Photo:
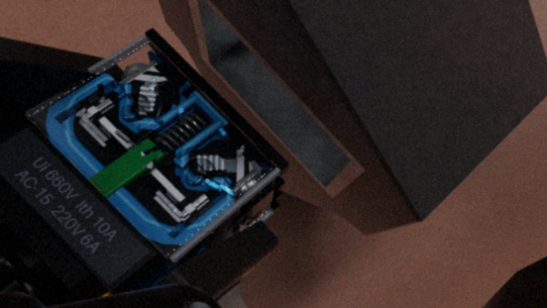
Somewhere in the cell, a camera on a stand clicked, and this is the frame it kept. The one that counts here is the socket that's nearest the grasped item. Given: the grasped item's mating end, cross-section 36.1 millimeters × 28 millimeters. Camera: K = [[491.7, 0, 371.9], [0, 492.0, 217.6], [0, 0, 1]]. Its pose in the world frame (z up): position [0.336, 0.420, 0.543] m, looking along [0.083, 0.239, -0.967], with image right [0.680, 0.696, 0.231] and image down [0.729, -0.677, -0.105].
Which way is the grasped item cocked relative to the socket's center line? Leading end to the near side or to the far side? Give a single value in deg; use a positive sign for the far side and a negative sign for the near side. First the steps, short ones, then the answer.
If it were straight, the grasped item would be seen about 82° from end-on
It's seen about 74° from end-on
Its rear end leans 82 - 74 = 8° to the near side, so its leading end points to the far side
Final answer: +8

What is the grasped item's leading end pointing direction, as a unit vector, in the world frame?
[0.01, 0.99, -0.15]

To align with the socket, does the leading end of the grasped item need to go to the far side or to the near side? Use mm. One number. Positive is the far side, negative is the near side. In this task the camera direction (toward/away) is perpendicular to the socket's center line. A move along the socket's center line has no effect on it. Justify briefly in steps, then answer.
Leading end at [223, 129], socket at [271, 105]
Gap along the axis ≈ 10.8 mm
Pushed straight in, it lands at [261, 97]
Its miss has a component of 2.0 px to the far side
Scale that way ≈ 1.11 px/mm
Offset = 2.0 / 1.11 = 1.8 mm
Final answer: -1.8

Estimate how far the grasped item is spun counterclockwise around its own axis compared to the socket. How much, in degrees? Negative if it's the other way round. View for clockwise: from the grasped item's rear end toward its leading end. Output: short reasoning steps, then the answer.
Across its leading end, its midline runs from [163, 69] to [284, 189]
Matched to the socket, that would run from [162, 63] to [282, 192]
So it's rolled about 8° counterclockwise
Final answer: +8

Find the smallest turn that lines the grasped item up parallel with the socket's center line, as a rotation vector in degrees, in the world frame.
[8, 0, 0]

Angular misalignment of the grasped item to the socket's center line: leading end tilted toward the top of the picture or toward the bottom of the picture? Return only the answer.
down

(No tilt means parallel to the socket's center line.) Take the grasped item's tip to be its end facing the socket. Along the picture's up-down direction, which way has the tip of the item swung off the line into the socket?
Downward

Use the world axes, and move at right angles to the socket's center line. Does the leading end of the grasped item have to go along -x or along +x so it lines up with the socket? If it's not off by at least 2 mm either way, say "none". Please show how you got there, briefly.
Move toward the bottom of the picture ≈ 2.5 mm, along [0.97, 0.00, -0.23]
Move to the far side ≈ -1.8 mm, along [-0.23, 0.00, -0.97]
x: 2.5 × 0.97 + -1.8 × -0.23 = 2.8 mm
Final answer: +x

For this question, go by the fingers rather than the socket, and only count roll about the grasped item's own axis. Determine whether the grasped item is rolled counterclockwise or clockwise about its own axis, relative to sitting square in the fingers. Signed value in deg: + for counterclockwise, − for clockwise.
+7

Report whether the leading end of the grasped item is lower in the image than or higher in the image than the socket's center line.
higher

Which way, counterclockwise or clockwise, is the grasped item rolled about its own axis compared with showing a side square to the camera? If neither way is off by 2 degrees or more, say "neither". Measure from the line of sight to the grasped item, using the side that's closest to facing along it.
counterclockwise

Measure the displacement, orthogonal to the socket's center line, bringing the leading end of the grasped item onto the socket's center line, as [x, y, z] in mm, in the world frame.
[2.8, 0.0, 1.2]
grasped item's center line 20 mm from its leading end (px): [144, 188]
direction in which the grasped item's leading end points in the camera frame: [0.66, -0.65, 0.38]
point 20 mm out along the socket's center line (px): [198, 166]
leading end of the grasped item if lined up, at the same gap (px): [232, 137]
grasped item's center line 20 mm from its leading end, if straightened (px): [147, 192]
